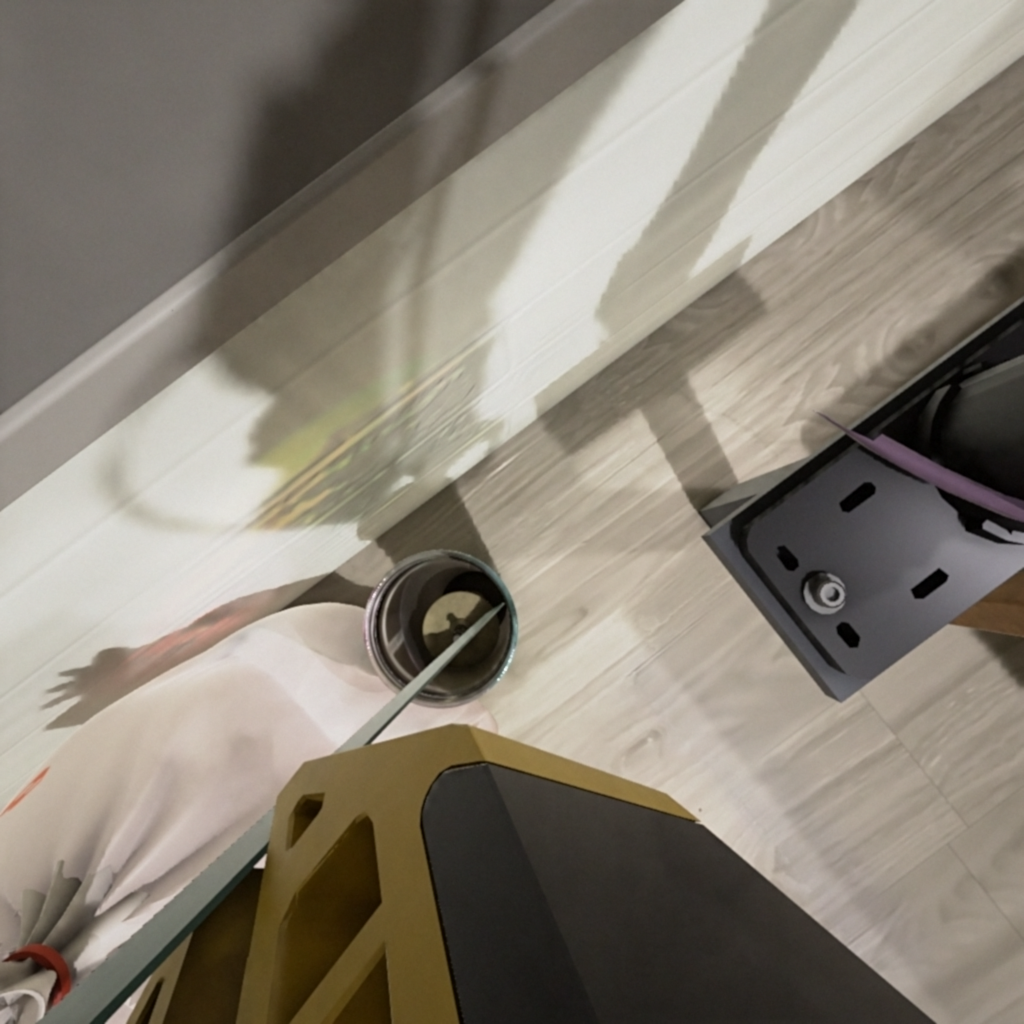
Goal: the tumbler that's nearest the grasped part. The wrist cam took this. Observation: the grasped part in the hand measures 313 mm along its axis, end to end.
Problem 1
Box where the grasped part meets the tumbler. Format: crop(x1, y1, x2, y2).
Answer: crop(200, 300, 720, 820)
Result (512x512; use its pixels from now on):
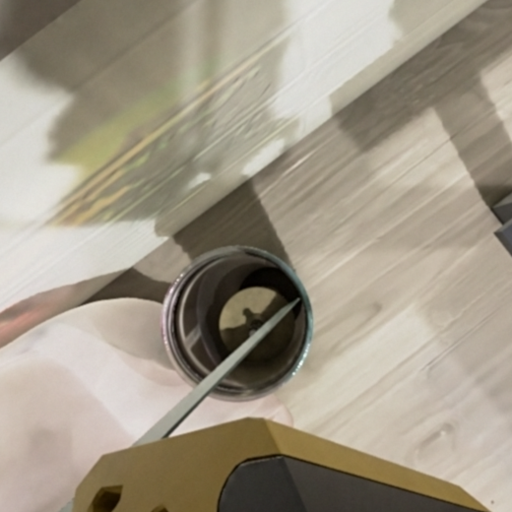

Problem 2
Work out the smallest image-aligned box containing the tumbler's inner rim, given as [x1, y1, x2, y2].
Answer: [164, 250, 308, 398]

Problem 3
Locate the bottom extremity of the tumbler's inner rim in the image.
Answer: (235, 398)

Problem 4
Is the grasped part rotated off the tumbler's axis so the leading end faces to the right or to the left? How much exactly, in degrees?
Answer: right, 1 degree

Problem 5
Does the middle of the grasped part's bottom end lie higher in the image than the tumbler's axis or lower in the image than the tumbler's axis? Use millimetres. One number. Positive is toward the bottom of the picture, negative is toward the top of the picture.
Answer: -13

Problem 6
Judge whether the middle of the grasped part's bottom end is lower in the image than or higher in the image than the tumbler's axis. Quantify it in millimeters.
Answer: higher, 13 mm

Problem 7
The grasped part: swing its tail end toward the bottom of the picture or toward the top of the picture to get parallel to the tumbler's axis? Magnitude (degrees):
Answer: 0 degrees

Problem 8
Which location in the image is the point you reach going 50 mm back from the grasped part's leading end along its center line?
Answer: (282, 312)

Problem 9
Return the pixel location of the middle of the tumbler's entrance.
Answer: (235, 323)

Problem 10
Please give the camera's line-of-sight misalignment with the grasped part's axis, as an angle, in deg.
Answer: 8 degrees

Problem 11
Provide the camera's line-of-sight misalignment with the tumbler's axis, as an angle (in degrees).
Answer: 13 degrees

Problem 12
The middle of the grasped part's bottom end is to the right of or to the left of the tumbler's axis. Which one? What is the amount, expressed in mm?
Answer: right, 34 mm

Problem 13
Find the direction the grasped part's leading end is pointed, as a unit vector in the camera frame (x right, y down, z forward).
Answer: [0.07, 0.08, 0.99]

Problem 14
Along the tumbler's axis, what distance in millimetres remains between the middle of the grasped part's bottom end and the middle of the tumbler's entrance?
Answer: Unclear when looking along the axis: probably 0 to 19 mm. A look from the side would help.

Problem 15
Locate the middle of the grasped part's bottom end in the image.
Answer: (292, 302)

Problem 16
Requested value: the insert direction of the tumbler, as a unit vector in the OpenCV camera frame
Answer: [0.06, 0.08, 0.99]
